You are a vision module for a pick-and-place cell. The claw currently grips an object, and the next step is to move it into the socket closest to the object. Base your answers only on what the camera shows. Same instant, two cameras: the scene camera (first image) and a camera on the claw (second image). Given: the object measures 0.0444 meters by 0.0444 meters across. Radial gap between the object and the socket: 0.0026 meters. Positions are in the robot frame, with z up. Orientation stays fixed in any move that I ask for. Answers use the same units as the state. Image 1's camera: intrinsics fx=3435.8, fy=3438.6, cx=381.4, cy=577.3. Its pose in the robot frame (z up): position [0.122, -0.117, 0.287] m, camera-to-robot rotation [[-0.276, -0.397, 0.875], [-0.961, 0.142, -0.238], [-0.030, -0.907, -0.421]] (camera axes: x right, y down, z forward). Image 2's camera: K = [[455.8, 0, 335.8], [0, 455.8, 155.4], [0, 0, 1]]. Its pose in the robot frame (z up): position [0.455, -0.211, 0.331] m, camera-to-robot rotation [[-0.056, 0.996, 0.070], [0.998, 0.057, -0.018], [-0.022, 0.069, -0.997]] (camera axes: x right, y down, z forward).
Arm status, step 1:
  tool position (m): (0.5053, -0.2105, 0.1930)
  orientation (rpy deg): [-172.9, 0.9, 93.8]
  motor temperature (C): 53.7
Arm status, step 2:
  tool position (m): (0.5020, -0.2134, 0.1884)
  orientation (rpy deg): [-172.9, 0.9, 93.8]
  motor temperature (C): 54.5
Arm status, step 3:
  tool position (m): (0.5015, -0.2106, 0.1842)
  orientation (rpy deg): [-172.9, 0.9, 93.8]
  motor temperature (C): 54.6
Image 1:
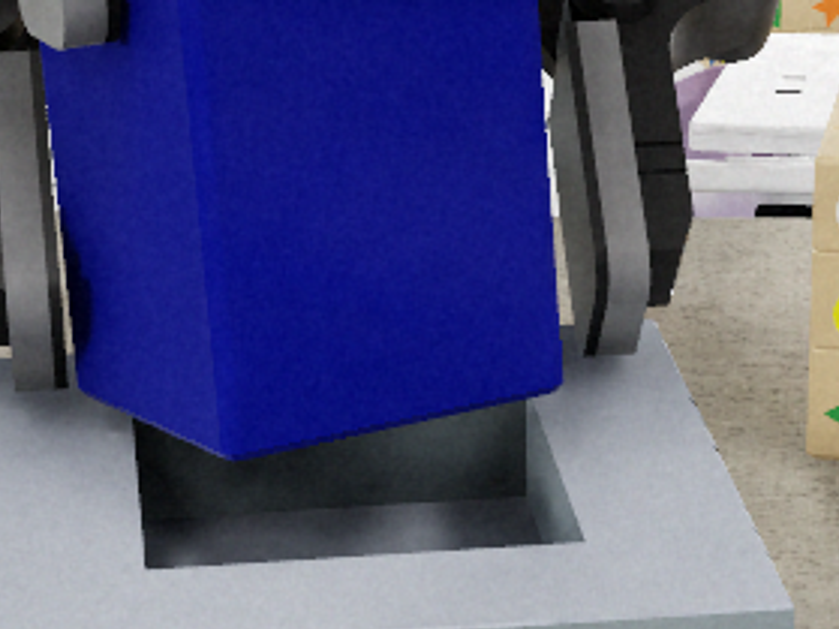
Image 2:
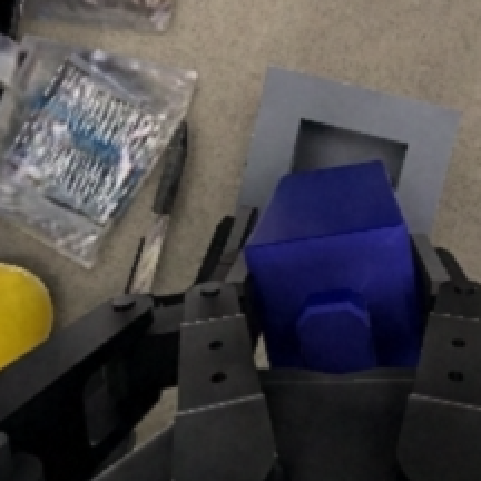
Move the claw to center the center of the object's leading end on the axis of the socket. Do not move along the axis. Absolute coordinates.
(0.4883, -0.2107, 0.1842)
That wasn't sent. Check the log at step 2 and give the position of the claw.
(0.5020, -0.2134, 0.1884)
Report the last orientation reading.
[-172.9, 0.9, 93.8]
